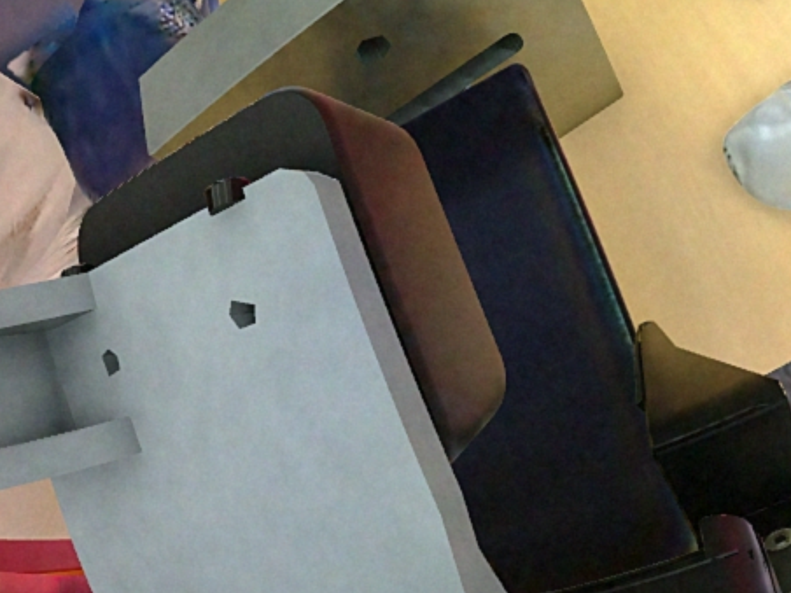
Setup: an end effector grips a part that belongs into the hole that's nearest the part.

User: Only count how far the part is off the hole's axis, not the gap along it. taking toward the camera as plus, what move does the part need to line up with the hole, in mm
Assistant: +2 mm

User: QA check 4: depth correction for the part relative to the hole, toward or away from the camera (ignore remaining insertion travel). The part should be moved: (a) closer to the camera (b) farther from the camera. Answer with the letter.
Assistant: a

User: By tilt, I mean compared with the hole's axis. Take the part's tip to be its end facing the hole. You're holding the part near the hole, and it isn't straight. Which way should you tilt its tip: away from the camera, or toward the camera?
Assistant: toward

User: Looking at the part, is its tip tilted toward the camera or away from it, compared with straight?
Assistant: away

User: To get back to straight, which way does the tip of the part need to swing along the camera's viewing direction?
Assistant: Toward the camera

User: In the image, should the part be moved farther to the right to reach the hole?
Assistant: Yes

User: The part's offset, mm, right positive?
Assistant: -2 mm

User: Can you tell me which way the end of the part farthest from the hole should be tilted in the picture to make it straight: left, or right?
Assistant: Right

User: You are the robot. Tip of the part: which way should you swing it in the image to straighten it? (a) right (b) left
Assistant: b
